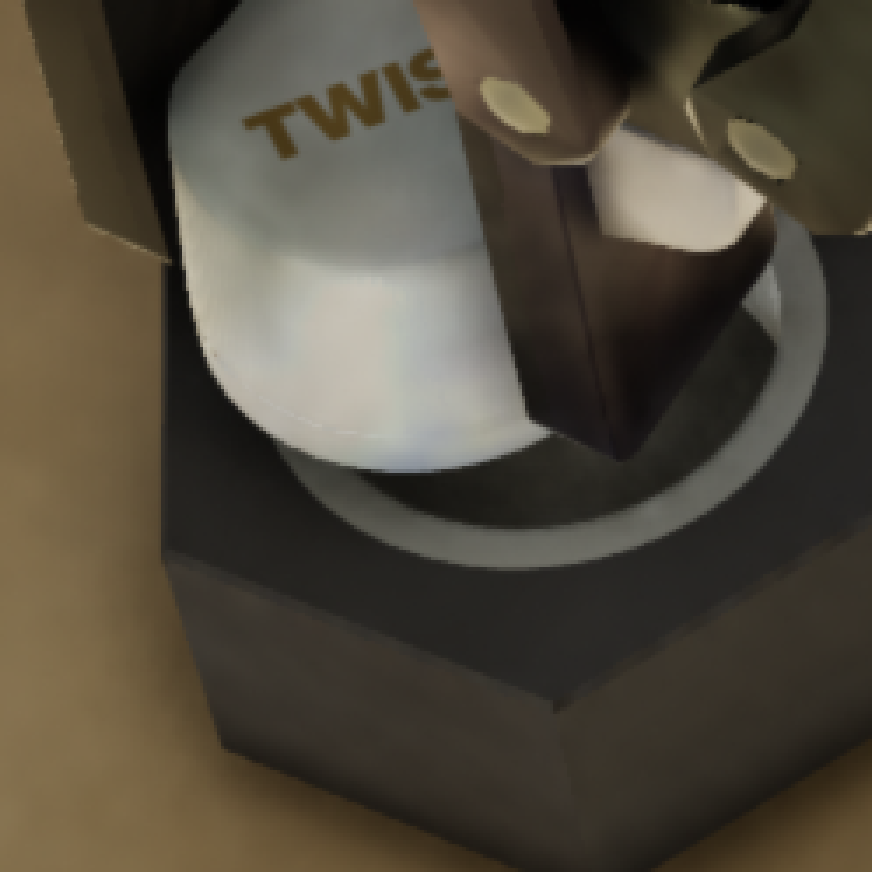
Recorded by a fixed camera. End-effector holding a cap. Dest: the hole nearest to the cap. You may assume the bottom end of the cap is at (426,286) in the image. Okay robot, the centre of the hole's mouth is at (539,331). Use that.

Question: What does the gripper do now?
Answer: Move the cap 6.9 mm right and 3.2 mm toward the camera. Then push it straight in.
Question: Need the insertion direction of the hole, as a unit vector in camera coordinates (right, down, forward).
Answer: [0.14, 0.54, 0.83]
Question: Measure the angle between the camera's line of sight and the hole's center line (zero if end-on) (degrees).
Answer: 35
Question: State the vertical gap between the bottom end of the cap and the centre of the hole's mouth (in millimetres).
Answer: 3.6
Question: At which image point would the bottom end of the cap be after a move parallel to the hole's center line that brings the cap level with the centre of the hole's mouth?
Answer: (433,316)
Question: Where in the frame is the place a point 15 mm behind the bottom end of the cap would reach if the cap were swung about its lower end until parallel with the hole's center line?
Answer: (396,158)
